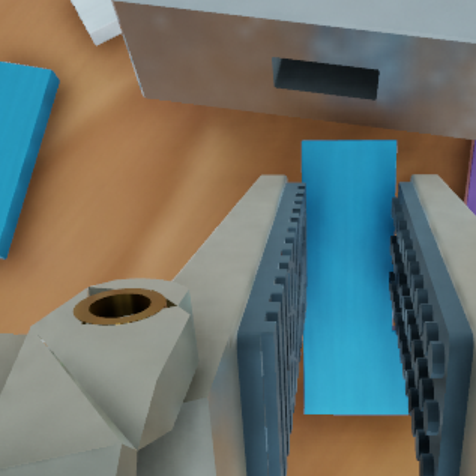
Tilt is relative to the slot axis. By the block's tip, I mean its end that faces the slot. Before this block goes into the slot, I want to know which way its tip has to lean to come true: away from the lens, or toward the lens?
Away from the lens

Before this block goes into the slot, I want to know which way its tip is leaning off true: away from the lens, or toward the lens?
Toward the lens

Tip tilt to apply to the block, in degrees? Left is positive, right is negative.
-12°

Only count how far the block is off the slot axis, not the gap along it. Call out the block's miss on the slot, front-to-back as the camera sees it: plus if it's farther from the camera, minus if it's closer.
+5.4 mm

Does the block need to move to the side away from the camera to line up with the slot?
No

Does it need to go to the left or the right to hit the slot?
left

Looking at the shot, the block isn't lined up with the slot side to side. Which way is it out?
Right
